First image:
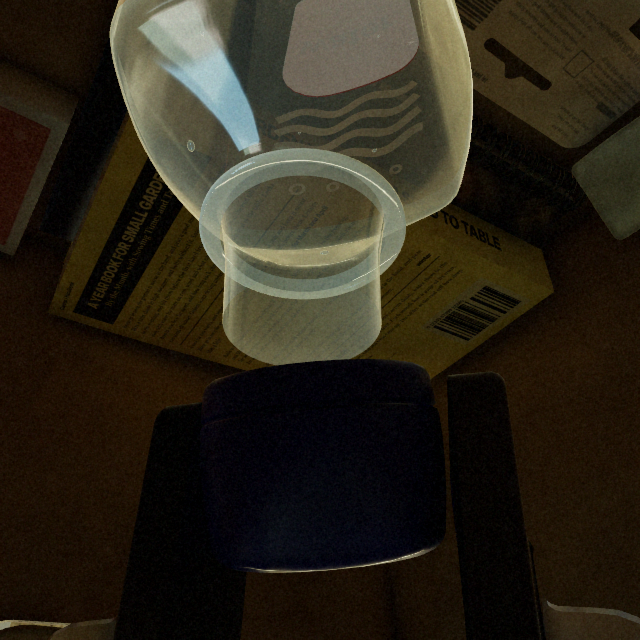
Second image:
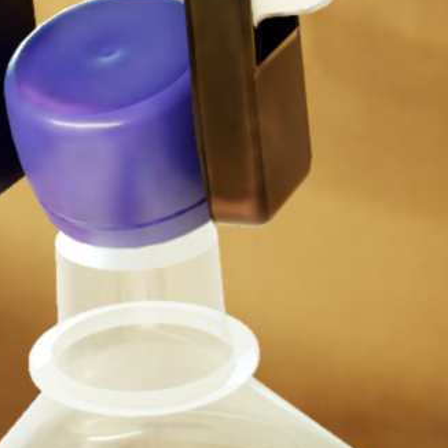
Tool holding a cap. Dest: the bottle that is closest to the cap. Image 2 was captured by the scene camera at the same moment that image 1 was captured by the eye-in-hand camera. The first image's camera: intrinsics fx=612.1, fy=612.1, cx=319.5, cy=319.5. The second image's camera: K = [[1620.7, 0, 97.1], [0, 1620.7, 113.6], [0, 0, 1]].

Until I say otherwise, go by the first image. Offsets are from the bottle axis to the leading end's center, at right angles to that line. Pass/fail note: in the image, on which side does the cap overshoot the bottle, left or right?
Right
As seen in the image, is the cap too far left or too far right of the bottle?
Too far right
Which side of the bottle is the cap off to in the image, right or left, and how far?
Right, 2 mm
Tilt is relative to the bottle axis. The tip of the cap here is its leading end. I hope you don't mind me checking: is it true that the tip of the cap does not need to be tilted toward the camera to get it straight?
Yes
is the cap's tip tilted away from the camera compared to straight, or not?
no
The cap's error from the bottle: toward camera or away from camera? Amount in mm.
Toward camera, 1 mm.
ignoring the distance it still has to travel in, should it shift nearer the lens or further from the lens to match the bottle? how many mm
further from the lens, 1 mm
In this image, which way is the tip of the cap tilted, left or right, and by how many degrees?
Left, 5 degrees
